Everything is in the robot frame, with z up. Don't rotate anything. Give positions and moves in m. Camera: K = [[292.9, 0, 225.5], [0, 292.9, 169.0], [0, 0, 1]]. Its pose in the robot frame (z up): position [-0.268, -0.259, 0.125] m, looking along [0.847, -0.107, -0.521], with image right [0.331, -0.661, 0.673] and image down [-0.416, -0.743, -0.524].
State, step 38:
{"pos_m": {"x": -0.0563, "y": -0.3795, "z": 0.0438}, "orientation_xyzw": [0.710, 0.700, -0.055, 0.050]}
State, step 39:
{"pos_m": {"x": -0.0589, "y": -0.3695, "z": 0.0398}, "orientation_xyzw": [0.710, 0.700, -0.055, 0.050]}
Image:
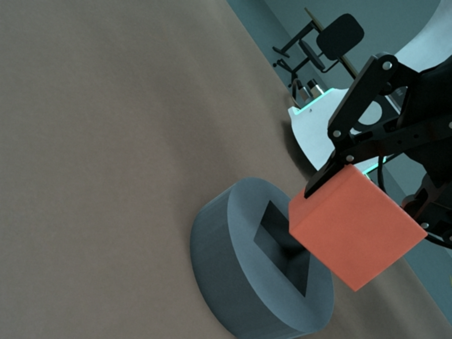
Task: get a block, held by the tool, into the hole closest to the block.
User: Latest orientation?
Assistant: [0.710, 0.700, -0.055, 0.050]
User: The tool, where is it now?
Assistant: {"x": -0.0589, "y": -0.3695, "z": 0.0398}
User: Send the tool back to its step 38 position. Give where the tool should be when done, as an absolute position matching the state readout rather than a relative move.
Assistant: {"x": -0.0563, "y": -0.3795, "z": 0.0438}
